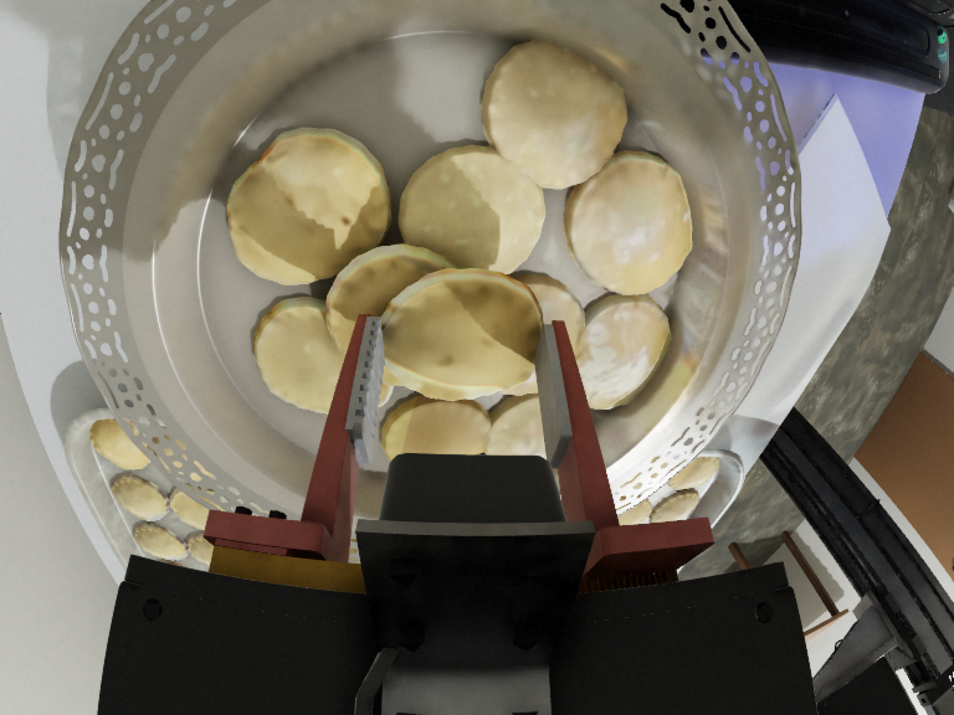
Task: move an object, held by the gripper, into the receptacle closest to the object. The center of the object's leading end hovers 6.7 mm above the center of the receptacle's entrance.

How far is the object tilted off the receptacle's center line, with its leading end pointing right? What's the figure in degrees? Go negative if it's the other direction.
8
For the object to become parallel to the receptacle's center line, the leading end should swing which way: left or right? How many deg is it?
left, 8°
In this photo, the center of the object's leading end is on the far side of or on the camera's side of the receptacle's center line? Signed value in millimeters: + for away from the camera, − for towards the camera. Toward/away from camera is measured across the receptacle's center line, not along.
1.6
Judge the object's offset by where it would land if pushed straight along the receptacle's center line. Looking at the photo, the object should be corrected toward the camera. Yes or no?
Yes
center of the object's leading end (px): (459, 340)
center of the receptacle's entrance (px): (455, 326)
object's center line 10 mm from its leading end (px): (459, 357)
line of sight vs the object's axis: 32°
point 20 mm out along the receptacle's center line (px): (463, 358)
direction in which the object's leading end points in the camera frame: [-0.04, -0.56, 0.83]
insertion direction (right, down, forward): [-0.17, -0.54, 0.83]
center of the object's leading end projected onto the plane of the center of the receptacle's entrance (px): (456, 330)
